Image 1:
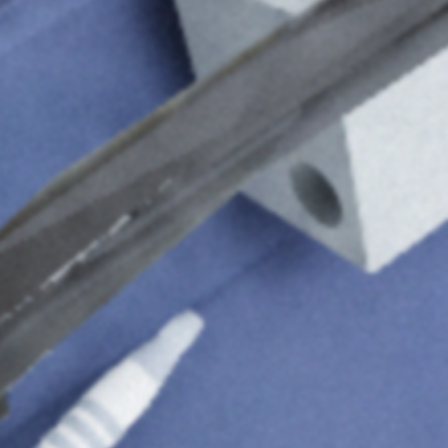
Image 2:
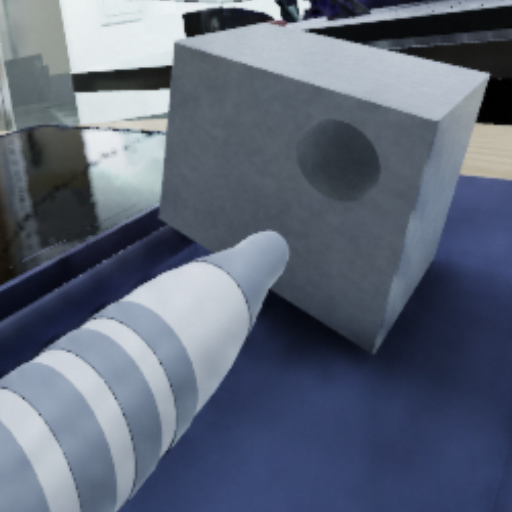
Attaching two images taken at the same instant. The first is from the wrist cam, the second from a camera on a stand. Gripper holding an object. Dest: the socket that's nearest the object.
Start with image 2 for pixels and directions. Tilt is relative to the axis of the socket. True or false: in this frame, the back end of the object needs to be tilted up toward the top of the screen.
False

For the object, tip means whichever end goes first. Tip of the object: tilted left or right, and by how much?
Left by 7.1°

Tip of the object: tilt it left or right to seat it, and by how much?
Right by 7.1°

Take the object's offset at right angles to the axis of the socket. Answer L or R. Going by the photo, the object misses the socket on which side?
R

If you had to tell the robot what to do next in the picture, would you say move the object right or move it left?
I'd say move it left.
